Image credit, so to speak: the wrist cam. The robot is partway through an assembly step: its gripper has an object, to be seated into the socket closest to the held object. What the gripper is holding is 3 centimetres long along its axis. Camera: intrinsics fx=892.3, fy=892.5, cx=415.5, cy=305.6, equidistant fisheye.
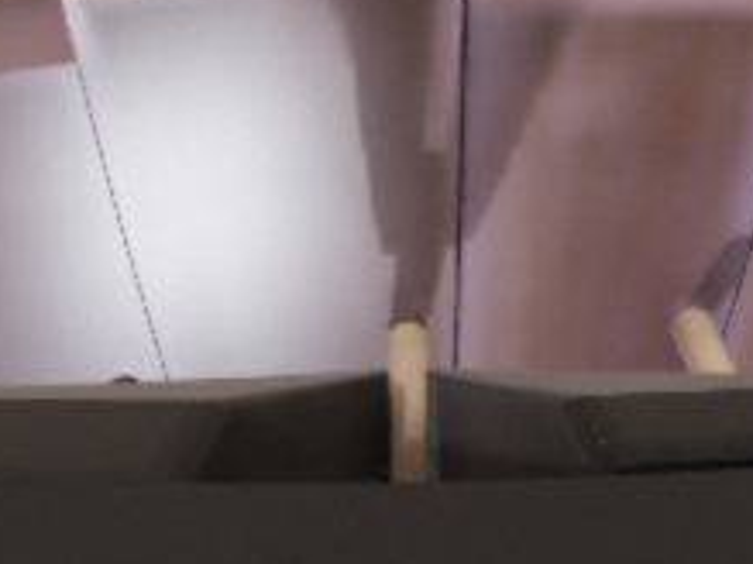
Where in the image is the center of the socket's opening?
(407, 325)
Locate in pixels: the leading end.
(407, 335)
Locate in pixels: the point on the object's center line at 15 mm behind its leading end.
(408, 423)
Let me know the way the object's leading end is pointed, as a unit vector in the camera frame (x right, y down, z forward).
[-0.02, -0.66, 0.75]
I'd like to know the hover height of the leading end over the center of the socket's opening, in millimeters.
2
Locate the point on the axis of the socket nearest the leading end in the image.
(409, 338)
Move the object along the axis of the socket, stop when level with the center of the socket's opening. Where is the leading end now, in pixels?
(405, 322)
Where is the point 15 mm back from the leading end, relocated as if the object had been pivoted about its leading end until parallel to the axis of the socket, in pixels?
(421, 427)
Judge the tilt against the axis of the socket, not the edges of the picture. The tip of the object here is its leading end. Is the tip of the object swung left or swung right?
It's swung right.
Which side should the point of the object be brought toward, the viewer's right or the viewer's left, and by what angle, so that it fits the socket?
The viewer's left, 6°
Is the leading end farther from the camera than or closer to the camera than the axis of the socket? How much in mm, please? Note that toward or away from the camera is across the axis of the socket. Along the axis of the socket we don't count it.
1 mm closer
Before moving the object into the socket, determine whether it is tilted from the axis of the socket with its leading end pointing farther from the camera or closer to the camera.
farther
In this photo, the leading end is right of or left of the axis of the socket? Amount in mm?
0 mm
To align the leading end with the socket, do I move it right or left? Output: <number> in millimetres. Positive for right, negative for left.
0
